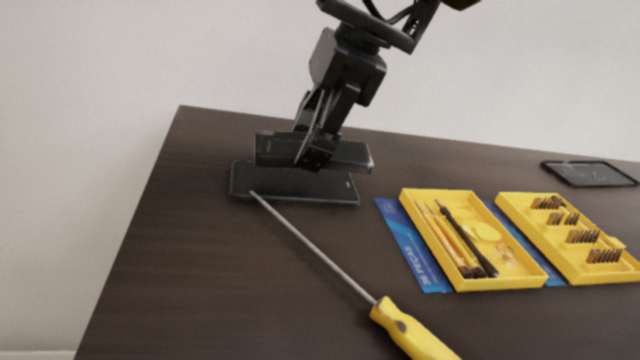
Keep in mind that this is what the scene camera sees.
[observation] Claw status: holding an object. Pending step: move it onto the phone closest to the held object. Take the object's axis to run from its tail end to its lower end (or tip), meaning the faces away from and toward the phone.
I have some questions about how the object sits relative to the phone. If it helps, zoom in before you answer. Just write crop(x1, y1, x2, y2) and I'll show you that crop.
crop(220, 50, 470, 300)
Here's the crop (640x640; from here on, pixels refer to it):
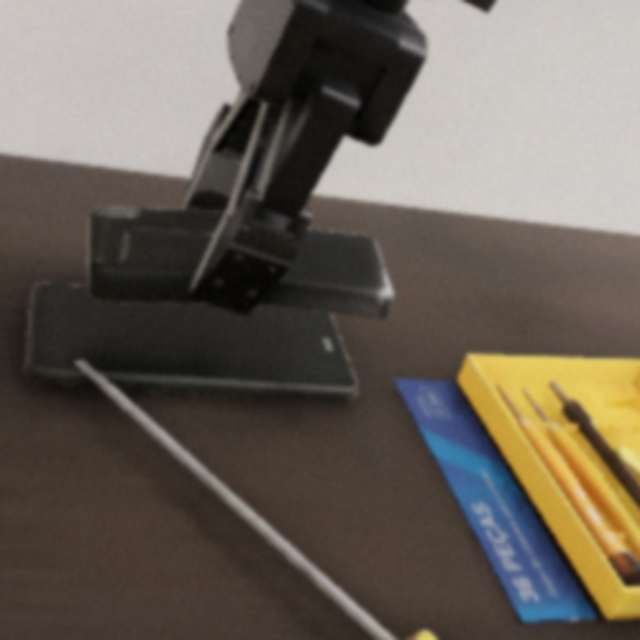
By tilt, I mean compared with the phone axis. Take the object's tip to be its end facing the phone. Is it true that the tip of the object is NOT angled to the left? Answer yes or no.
yes
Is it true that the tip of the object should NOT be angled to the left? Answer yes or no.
no
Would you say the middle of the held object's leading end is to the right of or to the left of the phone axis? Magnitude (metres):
Right, 0.0129 m
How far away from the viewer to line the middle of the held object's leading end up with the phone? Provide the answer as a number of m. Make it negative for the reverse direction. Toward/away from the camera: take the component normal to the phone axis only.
+0.0005
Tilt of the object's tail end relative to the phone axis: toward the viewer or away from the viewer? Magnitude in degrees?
0°
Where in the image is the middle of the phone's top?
(193, 334)
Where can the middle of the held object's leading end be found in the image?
(234, 274)
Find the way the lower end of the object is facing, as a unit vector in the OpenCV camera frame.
[-0.11, 0.83, 0.55]
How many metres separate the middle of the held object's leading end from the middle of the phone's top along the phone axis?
0.0358 m
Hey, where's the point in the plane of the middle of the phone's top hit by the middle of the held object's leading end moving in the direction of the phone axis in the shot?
(220, 340)
